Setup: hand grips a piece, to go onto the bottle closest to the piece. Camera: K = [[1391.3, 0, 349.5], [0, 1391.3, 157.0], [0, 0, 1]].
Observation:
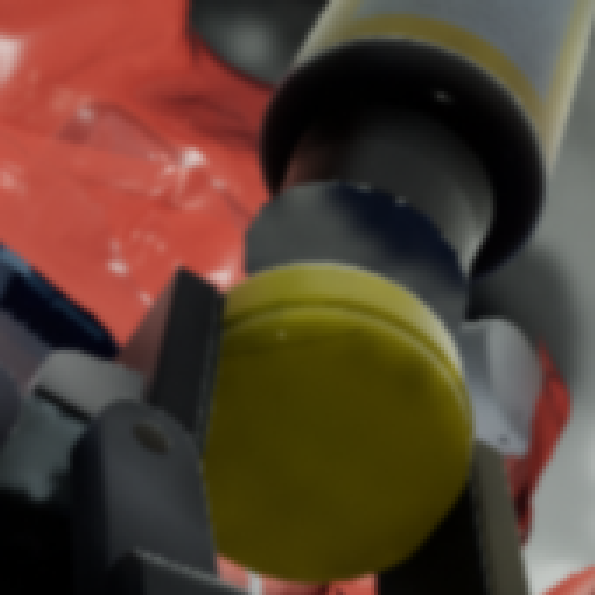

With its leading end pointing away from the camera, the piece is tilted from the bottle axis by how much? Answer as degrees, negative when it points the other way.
19
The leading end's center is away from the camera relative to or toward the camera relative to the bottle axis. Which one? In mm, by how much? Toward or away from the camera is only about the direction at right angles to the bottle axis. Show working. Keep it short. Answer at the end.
Leading end at (316, 395), bottle at (353, 278)
Gap along the axis ≈ 28.8 mm
Pushed straight on, it lands at (372, 260)
Its miss has a component of 23.9 px toward the camera
Scale that way ≈ 4.84 px/mm
Offset = 23.9 / 4.84 = 4.9 mm
Final answer: toward, 4.9 mm
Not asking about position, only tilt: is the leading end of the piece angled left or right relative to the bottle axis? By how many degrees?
left, 11°
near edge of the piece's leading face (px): (360, 268)
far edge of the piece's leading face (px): (276, 513)
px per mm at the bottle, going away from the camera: 4.8
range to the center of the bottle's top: 21.3 cm
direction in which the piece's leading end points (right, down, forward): [0.00, -0.37, 0.93]
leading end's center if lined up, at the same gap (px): (296, 413)
